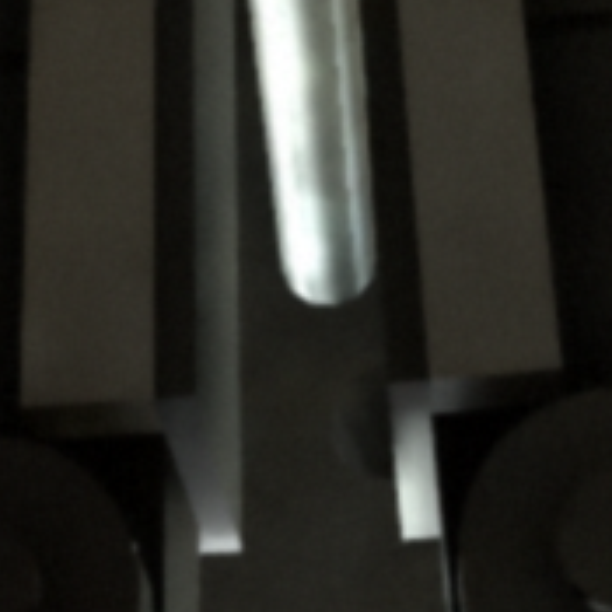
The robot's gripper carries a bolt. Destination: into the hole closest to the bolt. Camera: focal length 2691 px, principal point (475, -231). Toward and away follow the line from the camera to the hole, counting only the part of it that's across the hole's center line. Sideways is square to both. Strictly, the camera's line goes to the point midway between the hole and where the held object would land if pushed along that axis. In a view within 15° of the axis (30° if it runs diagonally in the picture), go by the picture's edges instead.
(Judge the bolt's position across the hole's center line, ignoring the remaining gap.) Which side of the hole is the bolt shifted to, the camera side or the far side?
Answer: The far side, 1.5 mm.
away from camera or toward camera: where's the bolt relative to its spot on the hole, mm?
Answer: away from camera, 1.5 mm
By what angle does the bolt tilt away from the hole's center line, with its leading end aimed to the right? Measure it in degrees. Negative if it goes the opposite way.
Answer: -9
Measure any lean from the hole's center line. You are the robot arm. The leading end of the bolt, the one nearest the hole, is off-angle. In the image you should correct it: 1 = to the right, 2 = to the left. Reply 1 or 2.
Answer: 1
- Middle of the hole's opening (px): (391, 419)
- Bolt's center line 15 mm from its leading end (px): (316, 136)
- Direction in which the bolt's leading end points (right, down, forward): [0.01, 0.64, 0.77]
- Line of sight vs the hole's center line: 27 degrees
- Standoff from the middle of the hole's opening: 1.98 cm
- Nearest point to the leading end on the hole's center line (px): (331, 286)
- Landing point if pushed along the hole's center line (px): (388, 398)
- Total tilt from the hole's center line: 9 degrees
